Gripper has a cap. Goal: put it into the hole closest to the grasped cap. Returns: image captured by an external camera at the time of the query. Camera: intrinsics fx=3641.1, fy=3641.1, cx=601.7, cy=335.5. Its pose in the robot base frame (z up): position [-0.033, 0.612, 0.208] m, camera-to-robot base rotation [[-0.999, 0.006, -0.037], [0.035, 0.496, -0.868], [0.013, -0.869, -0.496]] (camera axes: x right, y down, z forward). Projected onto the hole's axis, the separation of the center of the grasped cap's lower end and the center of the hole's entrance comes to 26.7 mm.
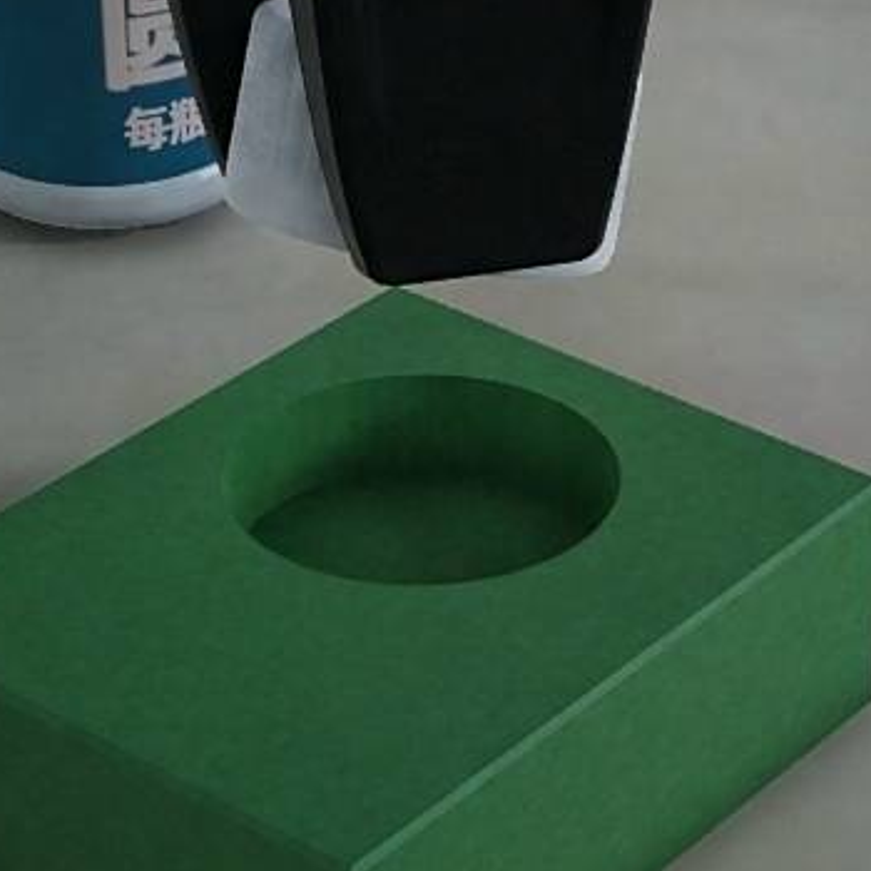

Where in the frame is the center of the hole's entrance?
[422, 475]
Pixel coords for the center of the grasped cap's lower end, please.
[417, 228]
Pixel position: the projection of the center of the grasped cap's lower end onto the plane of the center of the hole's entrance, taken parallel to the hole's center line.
[421, 477]
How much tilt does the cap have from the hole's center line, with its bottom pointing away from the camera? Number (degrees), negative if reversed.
-17
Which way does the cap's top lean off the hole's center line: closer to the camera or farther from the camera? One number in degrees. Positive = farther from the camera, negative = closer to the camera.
17
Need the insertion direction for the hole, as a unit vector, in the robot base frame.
[0.00, 0.00, -1.00]
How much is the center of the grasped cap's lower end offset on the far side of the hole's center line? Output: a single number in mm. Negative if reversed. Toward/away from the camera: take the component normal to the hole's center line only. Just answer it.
0
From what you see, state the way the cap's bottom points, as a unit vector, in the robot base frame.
[0.18, 0.29, -0.94]
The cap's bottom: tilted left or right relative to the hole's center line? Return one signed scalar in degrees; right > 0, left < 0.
-10
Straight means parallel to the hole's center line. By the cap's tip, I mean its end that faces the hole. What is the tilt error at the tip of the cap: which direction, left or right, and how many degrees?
Left, 10°
